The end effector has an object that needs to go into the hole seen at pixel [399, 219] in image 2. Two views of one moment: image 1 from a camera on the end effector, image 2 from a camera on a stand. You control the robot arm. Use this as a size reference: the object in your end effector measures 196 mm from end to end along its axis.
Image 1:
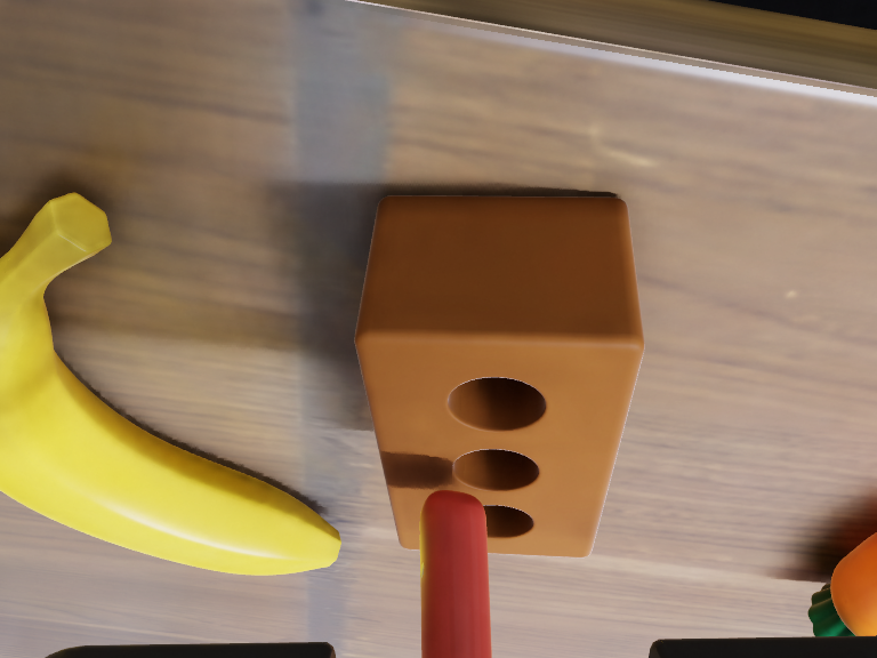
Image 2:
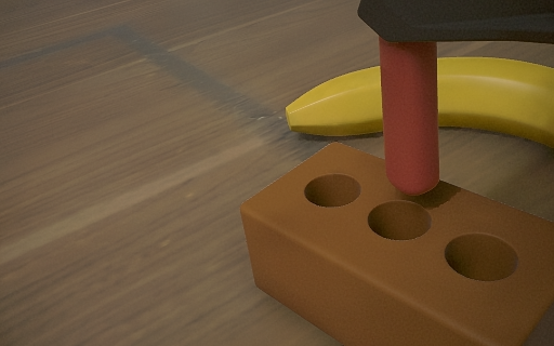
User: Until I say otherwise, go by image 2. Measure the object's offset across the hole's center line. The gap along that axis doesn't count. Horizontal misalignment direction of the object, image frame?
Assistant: right
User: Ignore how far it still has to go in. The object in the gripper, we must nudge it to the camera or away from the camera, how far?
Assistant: To the camera, 9.2 mm.
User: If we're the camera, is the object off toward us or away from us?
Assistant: away from us
